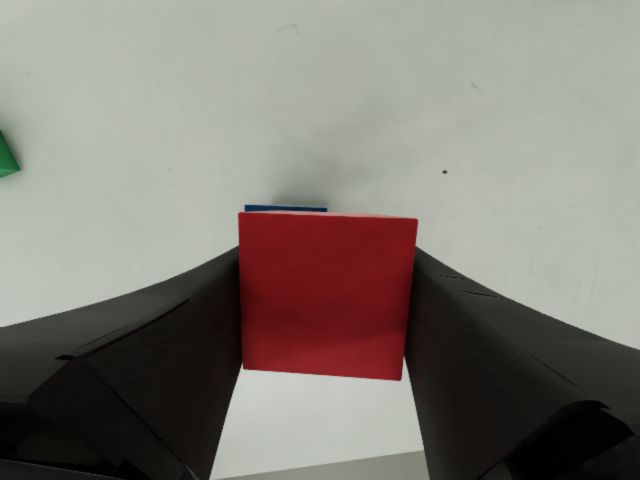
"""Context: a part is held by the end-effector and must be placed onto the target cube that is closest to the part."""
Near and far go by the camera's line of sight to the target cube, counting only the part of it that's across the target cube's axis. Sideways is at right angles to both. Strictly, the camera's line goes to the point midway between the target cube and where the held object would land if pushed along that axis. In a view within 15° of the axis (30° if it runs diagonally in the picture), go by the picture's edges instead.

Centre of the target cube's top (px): [284, 247]
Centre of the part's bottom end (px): [326, 259]
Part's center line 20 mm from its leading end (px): [325, 270]
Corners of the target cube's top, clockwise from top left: [243, 204], [327, 207], [324, 288], [245, 283]
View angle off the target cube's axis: 18.1°
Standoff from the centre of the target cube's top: 15.8 mm
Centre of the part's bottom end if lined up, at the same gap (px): [278, 253]
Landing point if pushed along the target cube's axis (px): [327, 252]
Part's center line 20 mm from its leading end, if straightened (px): [325, 271]
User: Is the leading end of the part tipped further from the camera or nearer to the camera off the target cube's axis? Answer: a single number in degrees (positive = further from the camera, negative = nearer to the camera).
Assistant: 2.0
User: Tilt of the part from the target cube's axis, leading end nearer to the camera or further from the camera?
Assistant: Further
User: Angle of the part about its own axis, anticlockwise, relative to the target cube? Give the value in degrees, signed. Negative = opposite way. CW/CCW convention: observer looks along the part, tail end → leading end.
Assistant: 0.3
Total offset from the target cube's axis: 26.0 mm
